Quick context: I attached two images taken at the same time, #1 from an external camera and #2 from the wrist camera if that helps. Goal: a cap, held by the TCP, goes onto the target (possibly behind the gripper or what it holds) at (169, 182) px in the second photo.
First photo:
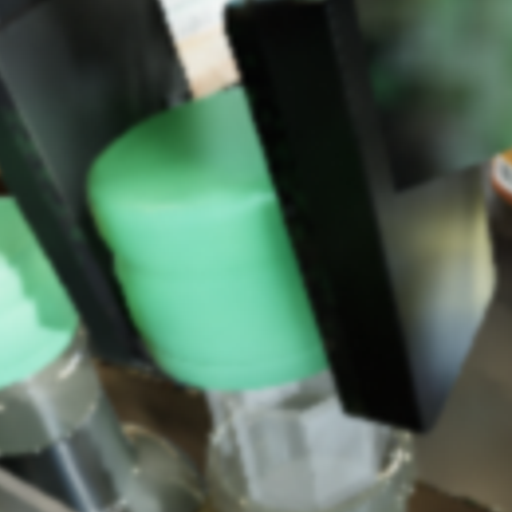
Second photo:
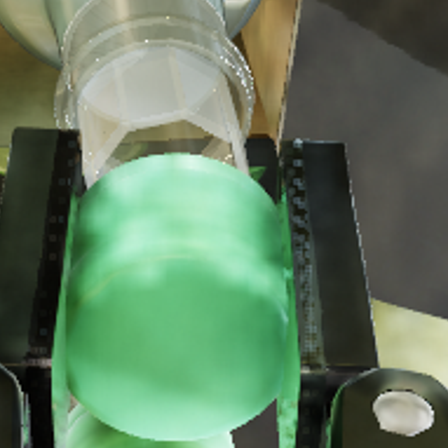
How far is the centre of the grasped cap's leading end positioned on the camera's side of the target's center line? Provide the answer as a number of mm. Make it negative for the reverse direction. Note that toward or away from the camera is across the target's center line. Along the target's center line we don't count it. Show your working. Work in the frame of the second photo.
The second photo: leading end at (175, 246), target at (169, 182)
The first photo: leading end at (267, 306), target at (291, 354)
Let g be the gap along the axis, d the offset away from the second photo's camera, and s the offset to the right in the second photo
s ≈ -0.6 mm
In the second photo it looks 7.2 mm out along the axis: 0.57 g + 0.82 d = 7.2
In the first photo it looks 5.0 mm out along the axis: 0.74 g - 0.62 d - 0.27 s = 5.0
Solving: g = 8.8 mm, d = 2.7 mm
Final answer: -2.7
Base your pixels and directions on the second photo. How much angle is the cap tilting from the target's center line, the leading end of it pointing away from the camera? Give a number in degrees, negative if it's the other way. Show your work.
If it were straight, the cap would be seen about 37° from end-on
It's seen about 36° from end-on
Its tail end leans 37 - 36 = 1° nearer to the camera, so its leading end points further from the camera
Final answer: 1
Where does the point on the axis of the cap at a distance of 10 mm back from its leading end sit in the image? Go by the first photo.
(243, 220)
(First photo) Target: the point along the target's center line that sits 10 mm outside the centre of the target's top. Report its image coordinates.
(280, 281)
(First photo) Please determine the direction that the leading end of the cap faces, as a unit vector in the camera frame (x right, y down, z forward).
[0.24, 0.79, 0.56]
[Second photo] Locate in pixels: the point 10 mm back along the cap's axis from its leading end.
(175, 301)
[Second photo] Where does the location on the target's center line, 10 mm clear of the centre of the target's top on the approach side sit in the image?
(178, 232)
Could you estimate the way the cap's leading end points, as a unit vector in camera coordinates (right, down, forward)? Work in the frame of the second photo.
[-0.02, -0.47, 0.88]
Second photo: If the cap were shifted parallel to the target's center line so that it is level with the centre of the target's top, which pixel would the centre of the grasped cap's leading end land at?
(167, 201)
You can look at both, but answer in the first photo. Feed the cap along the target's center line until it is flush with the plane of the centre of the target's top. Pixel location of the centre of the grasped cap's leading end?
(278, 370)
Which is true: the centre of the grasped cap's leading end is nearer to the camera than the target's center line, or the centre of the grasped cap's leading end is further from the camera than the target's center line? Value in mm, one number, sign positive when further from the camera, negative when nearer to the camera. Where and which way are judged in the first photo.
-2.2
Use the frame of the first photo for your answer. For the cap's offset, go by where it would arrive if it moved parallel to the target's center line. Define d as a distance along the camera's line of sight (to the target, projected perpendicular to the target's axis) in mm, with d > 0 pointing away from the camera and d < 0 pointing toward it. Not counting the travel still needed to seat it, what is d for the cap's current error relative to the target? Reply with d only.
-2.2
